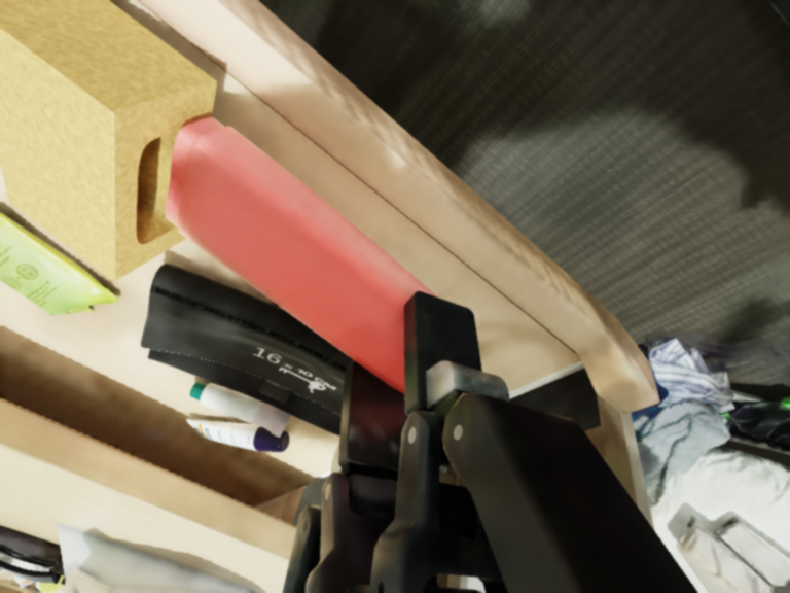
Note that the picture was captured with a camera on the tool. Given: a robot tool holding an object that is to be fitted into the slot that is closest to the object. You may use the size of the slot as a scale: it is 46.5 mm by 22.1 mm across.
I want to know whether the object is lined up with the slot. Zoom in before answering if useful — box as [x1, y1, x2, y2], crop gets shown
[30, 0, 490, 460]
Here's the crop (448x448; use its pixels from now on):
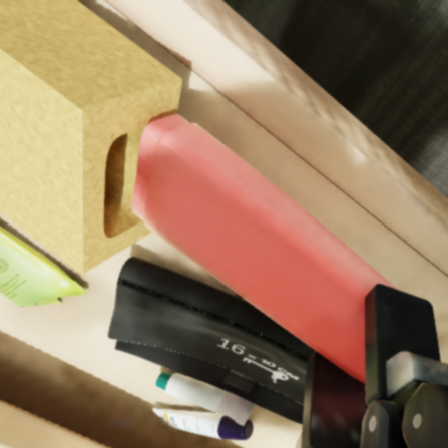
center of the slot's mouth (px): [130, 185]
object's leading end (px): [155, 167]
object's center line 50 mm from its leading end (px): [267, 252]
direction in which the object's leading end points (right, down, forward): [-0.79, -0.61, 0.01]
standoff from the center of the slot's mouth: 2.1 mm
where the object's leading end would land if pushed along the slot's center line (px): [150, 163]
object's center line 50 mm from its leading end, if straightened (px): [267, 251]
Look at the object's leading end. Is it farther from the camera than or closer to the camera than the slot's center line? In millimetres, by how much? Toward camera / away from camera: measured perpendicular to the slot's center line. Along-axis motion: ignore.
farther, 0.8 mm
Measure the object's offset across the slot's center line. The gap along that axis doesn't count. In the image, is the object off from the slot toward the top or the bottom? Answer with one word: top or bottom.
top
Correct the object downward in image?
Yes
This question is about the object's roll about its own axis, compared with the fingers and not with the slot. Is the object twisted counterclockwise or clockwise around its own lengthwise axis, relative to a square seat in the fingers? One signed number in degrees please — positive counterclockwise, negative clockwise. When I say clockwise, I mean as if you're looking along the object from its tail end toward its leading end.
1
